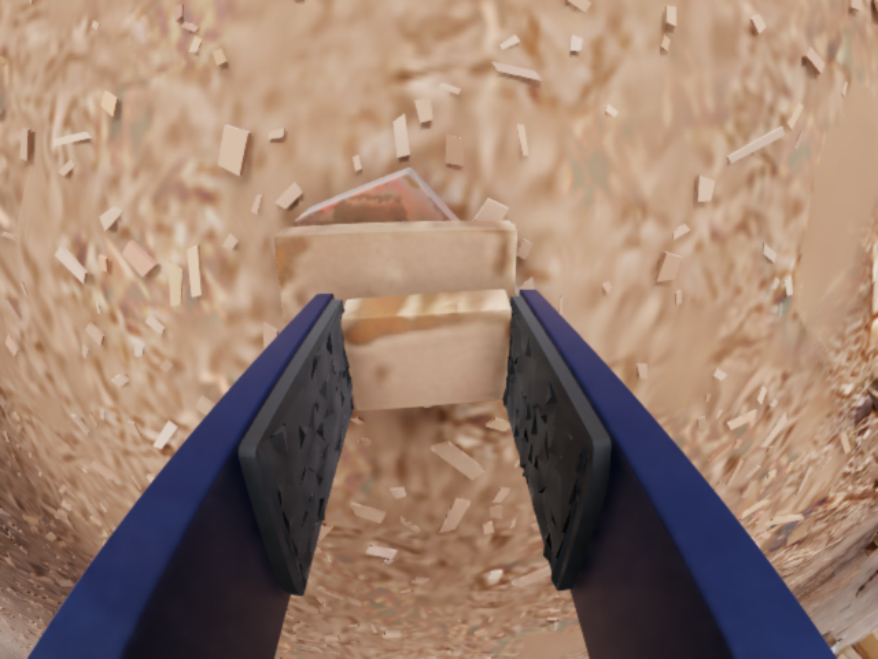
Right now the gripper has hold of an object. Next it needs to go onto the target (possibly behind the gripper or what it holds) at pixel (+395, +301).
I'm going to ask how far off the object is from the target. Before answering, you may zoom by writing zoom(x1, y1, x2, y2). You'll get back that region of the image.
zoom(70, 110, 600, 640)
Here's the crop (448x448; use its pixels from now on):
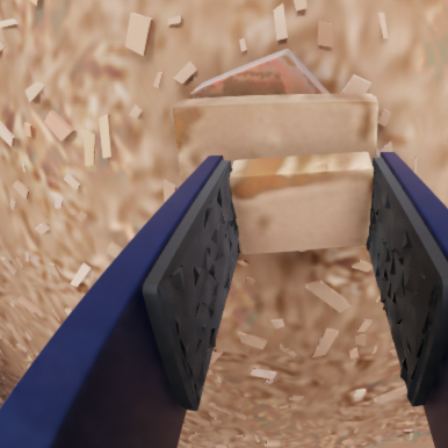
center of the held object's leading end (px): (302, 196)
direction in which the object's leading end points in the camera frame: [-0.02, -0.53, 0.85]
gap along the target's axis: 8.3 mm
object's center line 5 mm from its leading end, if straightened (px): (302, 206)
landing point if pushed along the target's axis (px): (303, 181)
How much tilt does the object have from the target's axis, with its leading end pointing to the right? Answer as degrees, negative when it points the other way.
-1
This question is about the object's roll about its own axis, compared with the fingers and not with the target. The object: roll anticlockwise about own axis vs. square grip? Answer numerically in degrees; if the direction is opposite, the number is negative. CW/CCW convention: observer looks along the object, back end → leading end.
3
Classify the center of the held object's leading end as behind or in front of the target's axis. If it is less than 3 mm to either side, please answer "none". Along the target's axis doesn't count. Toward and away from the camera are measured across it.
behind
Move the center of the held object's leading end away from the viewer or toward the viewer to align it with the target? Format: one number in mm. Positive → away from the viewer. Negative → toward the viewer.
-5.3
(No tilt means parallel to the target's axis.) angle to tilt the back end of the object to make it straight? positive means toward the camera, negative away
+5°
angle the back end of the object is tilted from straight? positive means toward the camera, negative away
-5°
